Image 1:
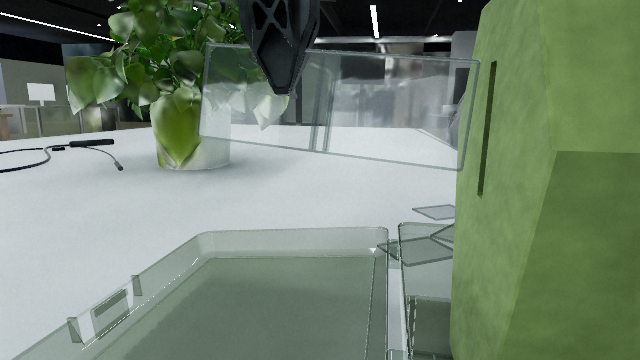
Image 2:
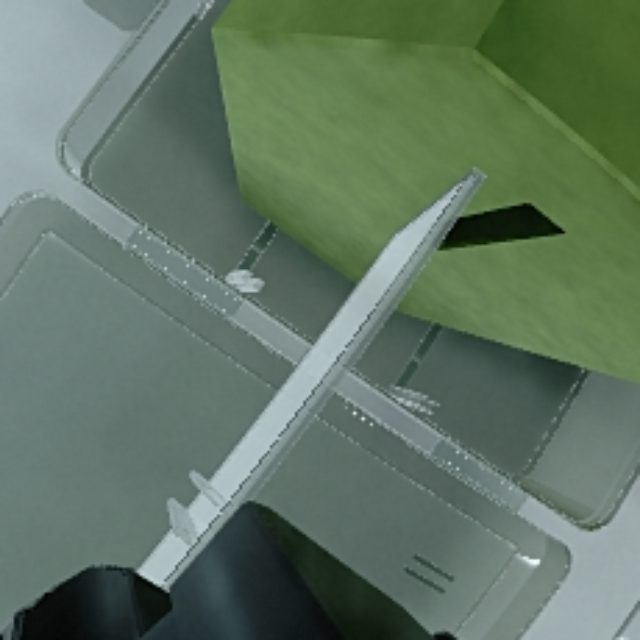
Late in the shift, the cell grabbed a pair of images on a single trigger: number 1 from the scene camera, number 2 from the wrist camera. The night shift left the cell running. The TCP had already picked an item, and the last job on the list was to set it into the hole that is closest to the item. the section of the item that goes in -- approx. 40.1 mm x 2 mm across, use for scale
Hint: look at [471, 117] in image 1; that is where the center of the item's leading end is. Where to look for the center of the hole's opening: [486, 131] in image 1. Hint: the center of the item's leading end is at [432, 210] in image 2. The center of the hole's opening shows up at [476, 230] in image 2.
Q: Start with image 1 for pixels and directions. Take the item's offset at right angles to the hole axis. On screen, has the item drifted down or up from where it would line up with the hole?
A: Up
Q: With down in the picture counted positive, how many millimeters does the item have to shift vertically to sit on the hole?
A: 5 mm
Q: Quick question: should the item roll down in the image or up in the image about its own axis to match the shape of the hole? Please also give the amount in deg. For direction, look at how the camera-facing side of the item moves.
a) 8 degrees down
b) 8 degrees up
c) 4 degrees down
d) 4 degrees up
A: a
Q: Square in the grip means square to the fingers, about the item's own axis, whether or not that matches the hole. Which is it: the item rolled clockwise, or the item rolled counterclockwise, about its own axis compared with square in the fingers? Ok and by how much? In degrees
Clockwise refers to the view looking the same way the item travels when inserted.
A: Counterclockwise, 8 degrees
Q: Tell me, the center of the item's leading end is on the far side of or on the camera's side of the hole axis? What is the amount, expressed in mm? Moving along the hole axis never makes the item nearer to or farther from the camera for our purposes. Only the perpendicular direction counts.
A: Far side, 9 mm
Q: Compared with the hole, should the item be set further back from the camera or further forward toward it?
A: Further forward
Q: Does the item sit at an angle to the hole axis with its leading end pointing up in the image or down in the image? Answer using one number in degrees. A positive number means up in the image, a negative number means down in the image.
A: -5
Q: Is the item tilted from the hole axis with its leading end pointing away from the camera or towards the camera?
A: Towards
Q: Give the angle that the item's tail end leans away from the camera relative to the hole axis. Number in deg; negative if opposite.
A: 4
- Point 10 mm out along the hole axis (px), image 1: [455, 131]
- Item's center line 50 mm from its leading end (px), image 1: [336, 103]
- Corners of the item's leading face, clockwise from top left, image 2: [390, 235], [475, 166], [487, 175], [400, 243]
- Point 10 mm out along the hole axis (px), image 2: [444, 283]
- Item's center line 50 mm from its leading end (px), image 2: [226, 487]
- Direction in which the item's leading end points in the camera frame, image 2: [0.61, -0.76, 0.23]
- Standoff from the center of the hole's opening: 3 mm
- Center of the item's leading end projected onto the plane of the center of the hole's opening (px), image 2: [443, 192]
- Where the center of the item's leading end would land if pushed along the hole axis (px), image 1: [481, 117]
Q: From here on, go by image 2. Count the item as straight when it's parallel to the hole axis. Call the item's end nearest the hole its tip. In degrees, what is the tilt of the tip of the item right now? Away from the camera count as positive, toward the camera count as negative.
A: +6°
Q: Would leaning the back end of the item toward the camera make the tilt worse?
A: Yes
